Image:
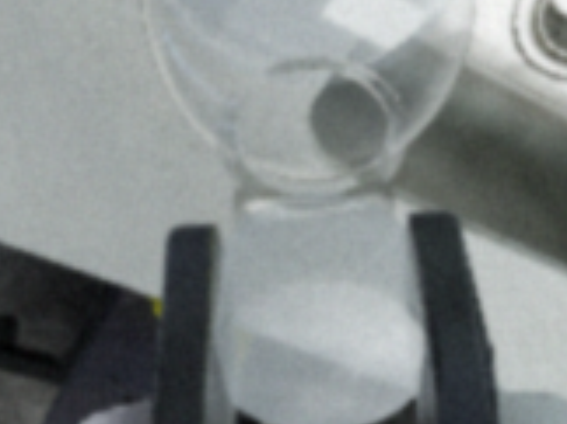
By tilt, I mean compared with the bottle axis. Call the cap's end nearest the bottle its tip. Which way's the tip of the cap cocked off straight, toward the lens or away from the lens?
Away
